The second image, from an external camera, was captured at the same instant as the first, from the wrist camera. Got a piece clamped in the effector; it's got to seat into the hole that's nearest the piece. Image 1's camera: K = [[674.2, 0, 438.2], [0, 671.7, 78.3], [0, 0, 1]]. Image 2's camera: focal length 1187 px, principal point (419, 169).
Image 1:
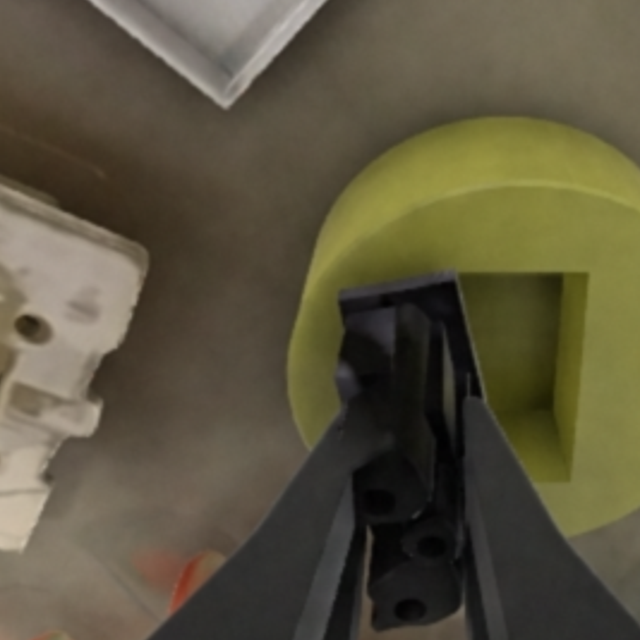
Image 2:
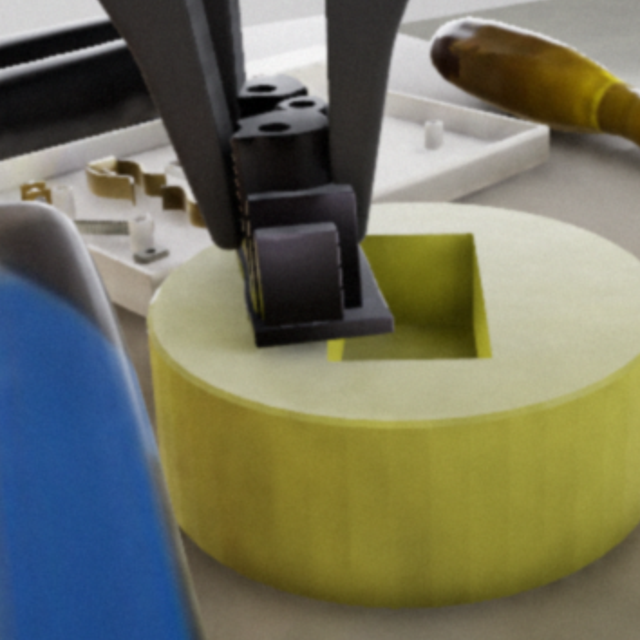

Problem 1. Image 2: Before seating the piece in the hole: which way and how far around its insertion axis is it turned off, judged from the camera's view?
counterclockwise 12°

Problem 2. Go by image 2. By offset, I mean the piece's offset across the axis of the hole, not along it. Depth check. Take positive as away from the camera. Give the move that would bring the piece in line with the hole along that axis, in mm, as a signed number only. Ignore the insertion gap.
-2.7

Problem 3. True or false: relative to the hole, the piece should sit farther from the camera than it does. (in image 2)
False

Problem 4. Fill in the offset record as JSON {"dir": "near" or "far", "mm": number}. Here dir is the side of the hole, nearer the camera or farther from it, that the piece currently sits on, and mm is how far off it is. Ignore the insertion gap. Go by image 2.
{"dir": "far", "mm": 2.7}

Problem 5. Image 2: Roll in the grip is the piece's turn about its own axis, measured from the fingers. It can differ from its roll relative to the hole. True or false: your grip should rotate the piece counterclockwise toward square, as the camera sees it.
False

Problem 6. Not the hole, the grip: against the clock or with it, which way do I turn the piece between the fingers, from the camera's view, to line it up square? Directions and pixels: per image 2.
with

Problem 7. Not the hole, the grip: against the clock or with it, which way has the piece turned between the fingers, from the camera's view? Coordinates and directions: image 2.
against

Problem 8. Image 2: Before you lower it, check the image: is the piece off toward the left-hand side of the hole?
Yes

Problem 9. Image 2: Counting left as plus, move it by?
-14.9 mm

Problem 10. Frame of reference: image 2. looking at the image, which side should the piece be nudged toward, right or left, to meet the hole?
right
